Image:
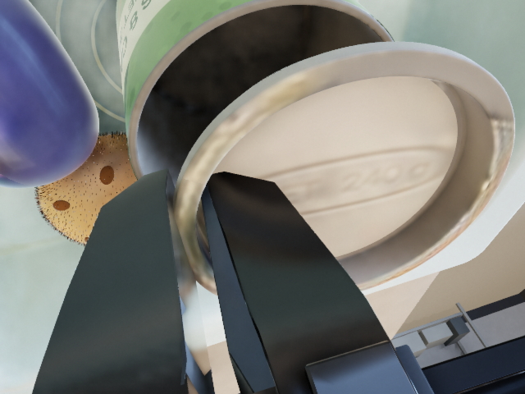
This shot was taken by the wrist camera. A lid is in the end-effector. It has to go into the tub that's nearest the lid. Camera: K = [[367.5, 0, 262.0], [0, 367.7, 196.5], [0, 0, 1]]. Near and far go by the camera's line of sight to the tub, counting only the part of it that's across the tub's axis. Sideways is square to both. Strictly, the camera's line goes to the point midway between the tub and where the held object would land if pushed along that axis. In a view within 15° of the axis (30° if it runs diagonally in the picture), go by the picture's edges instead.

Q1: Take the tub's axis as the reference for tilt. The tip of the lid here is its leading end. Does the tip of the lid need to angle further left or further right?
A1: Further left
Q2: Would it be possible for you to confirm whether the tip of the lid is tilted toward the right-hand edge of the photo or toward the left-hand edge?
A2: It is tilted toward the right-hand edge.
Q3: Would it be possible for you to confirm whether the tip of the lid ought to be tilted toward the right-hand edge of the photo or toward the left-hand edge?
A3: It ought to be tilted toward the left-hand edge.
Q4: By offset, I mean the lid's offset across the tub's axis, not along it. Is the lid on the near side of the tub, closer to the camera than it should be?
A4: No
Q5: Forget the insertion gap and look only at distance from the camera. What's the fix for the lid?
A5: Move it toward the camera.
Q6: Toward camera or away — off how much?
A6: 4.1 mm away from the camera.
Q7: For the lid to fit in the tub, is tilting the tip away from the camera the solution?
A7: No
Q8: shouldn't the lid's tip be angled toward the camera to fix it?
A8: yes
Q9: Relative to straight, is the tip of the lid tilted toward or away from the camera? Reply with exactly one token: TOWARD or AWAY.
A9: AWAY
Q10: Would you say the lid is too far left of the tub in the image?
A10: No
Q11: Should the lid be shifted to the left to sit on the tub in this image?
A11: Yes
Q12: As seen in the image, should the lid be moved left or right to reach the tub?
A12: Left
